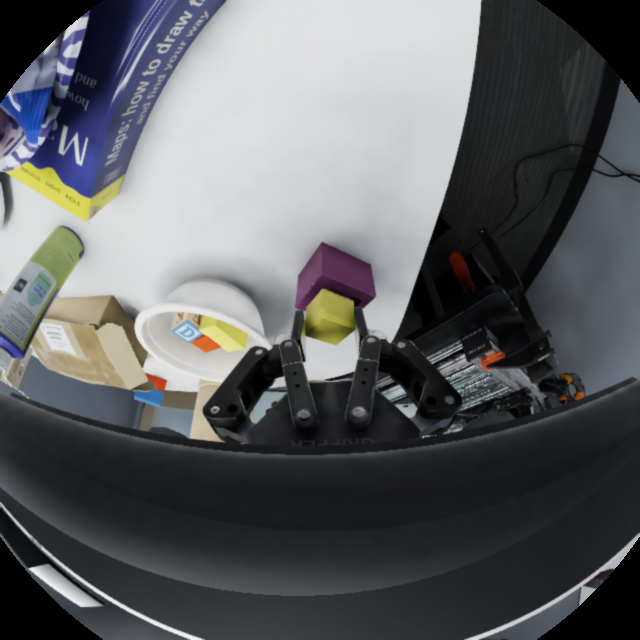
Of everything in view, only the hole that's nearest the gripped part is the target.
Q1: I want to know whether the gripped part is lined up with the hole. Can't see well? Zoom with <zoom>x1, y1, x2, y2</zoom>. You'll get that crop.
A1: <zoom>270, 250, 380, 360</zoom>
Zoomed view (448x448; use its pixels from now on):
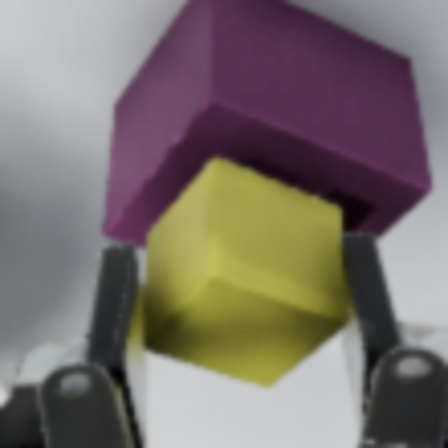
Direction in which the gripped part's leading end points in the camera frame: [0.02, -0.81, 0.58]

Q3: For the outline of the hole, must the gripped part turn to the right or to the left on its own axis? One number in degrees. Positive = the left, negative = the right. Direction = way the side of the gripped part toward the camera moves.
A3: 1

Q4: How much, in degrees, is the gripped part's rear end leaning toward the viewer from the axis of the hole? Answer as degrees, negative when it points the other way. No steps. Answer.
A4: 0

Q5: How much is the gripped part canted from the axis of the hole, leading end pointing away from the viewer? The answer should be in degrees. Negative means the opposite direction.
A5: 0
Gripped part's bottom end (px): (243, 219)
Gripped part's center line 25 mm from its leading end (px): (242, 325)
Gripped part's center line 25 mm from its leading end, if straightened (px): (244, 325)
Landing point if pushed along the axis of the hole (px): (242, 190)
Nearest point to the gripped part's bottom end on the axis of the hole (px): (279, 249)

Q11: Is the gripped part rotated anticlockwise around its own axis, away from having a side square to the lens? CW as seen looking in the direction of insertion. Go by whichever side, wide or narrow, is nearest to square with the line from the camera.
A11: No
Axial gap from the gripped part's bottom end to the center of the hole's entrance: 7.3 mm

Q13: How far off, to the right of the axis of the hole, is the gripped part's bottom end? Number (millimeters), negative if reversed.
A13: -7.1

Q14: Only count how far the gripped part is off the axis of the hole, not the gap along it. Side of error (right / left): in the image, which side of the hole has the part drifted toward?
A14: Left

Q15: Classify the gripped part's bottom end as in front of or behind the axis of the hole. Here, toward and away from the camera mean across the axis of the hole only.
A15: In front
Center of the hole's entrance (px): (278, 221)

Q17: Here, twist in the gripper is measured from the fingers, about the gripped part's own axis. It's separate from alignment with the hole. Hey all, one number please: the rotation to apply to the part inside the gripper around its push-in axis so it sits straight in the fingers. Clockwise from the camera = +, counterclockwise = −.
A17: -34°

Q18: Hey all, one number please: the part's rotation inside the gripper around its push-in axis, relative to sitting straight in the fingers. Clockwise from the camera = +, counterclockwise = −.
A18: 34°
